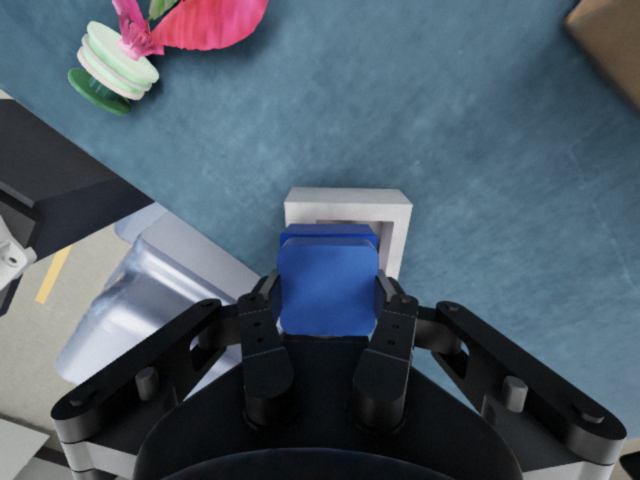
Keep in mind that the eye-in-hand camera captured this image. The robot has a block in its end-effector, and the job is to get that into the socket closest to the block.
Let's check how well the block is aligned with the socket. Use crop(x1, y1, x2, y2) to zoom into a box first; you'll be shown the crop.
crop(210, 180, 420, 390)
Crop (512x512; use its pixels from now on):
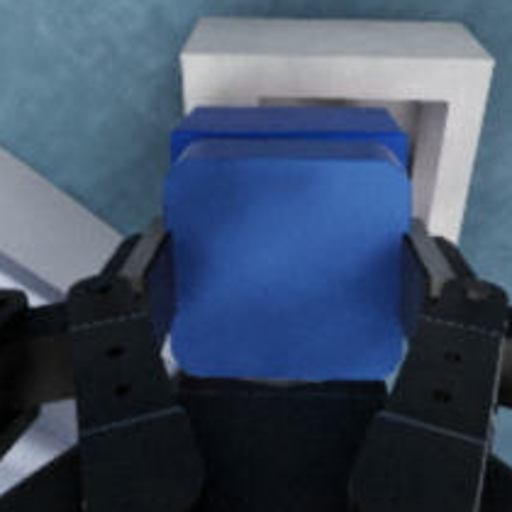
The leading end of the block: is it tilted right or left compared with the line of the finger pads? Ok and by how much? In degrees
0 deg
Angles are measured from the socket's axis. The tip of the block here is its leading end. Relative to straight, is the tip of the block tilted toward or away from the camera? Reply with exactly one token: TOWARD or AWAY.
AWAY
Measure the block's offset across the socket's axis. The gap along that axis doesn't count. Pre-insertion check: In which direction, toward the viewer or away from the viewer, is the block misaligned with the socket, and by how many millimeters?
Toward the viewer, 2.1 mm
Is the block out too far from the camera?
No
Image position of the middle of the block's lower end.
(289, 198)
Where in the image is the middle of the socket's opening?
(343, 182)
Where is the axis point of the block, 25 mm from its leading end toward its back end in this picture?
(287, 226)
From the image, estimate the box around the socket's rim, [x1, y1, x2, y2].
[252, 96, 450, 257]
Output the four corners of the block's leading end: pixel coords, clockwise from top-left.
(193, 105), (388, 107), (378, 285), (198, 281)
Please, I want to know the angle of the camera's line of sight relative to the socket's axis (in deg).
32
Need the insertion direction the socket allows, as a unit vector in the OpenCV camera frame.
[0.04, -0.47, 0.88]
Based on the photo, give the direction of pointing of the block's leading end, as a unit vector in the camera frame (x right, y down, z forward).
[0.05, -0.24, 0.97]
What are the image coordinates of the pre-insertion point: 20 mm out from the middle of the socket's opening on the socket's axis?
(348, 214)
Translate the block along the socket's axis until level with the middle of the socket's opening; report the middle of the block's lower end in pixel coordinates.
(289, 181)
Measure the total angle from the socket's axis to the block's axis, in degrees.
14
